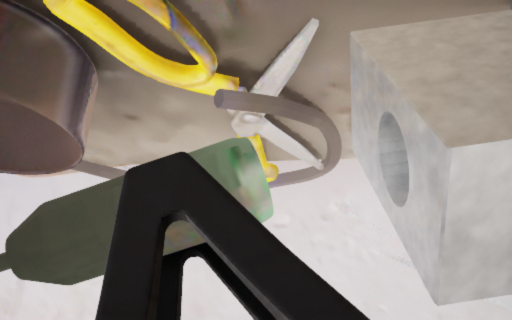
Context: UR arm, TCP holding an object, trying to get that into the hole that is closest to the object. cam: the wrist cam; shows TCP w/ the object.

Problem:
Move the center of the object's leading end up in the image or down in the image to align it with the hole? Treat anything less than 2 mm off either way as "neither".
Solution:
neither
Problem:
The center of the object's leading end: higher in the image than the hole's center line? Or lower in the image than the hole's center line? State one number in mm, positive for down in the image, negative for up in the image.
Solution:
-0.5
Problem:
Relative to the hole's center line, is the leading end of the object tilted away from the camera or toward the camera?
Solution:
away
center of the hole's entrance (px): [392, 159]
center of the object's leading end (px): [260, 176]
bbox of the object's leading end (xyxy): [246, 135, 275, 217]
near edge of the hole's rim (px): [407, 157]
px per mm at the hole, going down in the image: 4.1
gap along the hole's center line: 32.7 mm
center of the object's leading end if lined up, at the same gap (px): [260, 178]
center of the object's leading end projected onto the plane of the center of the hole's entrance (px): [392, 157]
